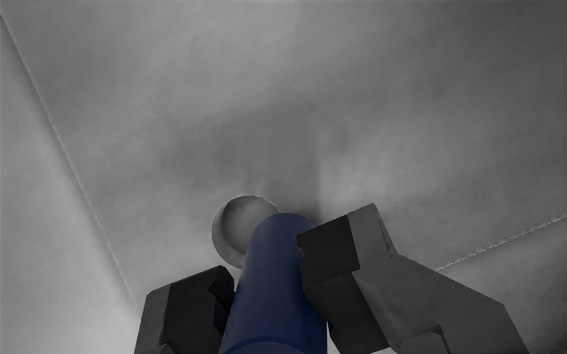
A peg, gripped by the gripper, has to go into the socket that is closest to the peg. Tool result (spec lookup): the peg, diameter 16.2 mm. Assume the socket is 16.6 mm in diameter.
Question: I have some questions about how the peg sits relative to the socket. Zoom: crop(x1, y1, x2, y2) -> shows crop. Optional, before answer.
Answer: crop(180, 64, 470, 354)
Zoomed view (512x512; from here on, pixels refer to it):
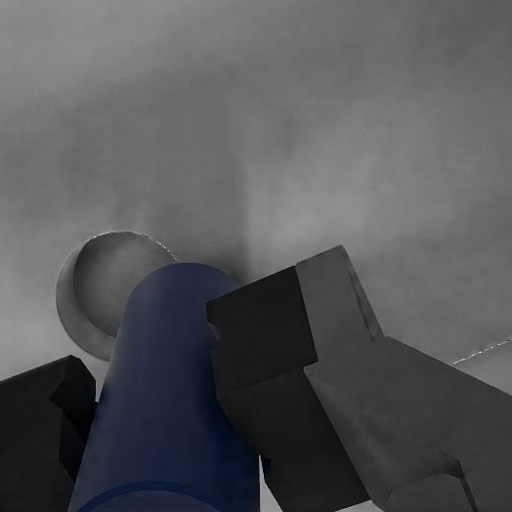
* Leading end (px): (189, 323)
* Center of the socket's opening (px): (121, 297)
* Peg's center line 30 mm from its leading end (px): (173, 450)
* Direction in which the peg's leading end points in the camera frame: [0.06, -0.29, 0.95]
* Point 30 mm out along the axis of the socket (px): (89, 347)

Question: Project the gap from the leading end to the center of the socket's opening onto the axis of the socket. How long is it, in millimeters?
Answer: Hard to tell when looking along the axis: about 3 to 18 mm. A look from the side would help.
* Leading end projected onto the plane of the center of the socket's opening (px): (191, 315)

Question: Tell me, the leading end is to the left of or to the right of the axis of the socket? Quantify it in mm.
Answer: Right, 9 mm

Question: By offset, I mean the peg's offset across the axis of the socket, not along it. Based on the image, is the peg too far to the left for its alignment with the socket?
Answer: No

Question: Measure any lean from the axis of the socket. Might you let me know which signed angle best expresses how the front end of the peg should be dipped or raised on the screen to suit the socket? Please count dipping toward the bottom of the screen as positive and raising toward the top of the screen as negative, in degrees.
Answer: +13°

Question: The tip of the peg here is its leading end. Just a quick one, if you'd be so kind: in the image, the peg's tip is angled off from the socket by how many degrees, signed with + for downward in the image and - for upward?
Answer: -13°

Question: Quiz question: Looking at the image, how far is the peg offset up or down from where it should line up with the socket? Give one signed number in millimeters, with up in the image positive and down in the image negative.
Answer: -2 mm

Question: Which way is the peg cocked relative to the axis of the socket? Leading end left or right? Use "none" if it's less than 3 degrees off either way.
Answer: none
